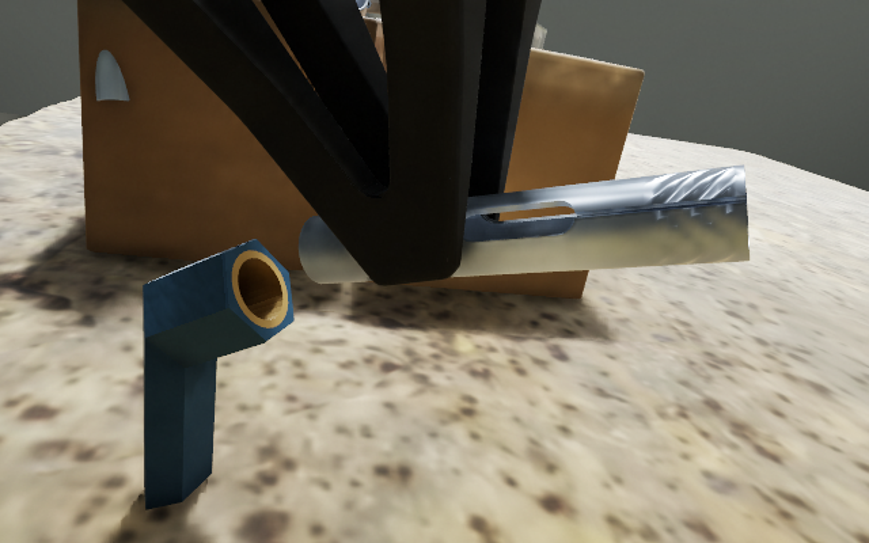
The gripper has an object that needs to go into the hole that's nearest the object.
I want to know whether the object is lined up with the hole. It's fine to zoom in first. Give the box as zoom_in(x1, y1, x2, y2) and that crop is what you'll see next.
zoom_in(160, 90, 600, 530)
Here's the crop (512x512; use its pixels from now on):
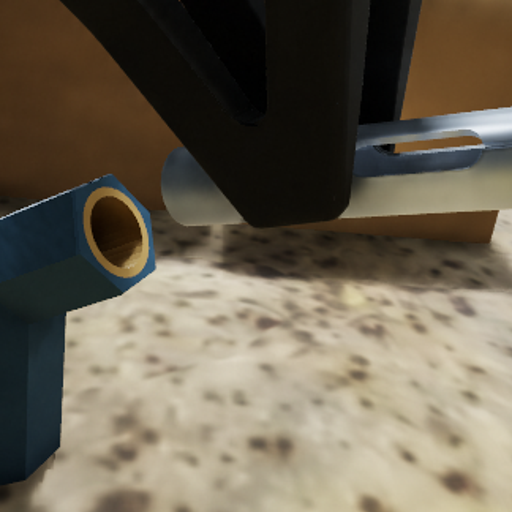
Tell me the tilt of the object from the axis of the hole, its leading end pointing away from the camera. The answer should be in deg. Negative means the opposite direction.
8
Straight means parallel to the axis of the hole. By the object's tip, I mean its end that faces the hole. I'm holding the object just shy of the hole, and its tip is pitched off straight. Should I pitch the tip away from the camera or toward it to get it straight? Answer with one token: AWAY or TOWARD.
TOWARD
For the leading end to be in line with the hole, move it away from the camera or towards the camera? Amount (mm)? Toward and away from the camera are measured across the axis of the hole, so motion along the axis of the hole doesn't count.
5.7 mm away
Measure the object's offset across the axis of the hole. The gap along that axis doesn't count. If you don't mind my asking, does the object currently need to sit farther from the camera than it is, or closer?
farther
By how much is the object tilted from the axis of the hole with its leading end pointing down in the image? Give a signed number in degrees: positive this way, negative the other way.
-13
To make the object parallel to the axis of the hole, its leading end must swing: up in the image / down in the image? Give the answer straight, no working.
down
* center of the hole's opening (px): (117, 231)
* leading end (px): (187, 186)
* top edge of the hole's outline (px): (103, 196)
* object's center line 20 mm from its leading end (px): (298, 176)
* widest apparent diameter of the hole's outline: 75 px
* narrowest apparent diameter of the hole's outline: 47 px
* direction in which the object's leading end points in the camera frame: [-0.88, 0.05, 0.47]
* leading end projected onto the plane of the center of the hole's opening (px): (90, 222)
